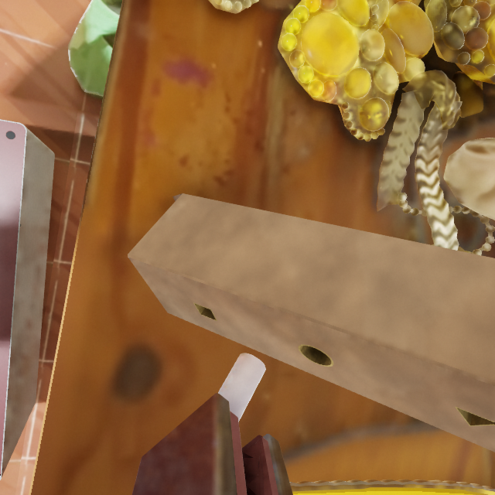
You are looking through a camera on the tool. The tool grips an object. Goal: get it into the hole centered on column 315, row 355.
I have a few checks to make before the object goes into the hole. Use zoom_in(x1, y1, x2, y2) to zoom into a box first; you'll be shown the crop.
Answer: zoom_in(180, 240, 370, 430)
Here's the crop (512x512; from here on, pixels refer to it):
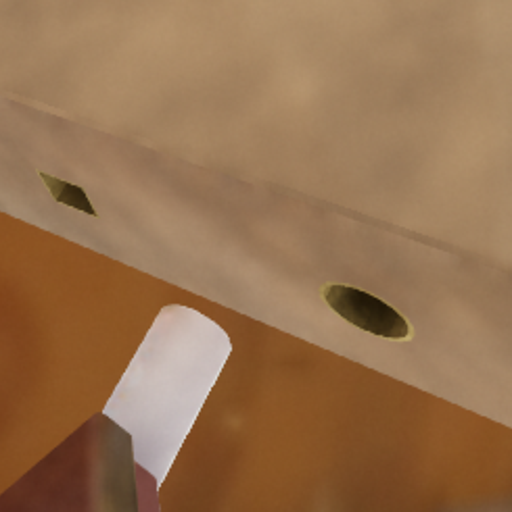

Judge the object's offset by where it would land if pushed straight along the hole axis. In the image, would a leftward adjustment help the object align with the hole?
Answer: No

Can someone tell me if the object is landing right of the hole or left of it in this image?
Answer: It's landing left of it.
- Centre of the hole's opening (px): (365, 312)
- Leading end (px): (198, 324)
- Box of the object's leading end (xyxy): [164, 301, 233, 347]
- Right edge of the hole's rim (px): (407, 335)
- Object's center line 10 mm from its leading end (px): (143, 424)
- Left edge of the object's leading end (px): (163, 304)
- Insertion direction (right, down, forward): [0.48, -0.71, 0.51]
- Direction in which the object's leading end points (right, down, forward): [0.49, -0.71, 0.51]
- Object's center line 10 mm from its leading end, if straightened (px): (143, 425)
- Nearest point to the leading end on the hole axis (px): (328, 394)
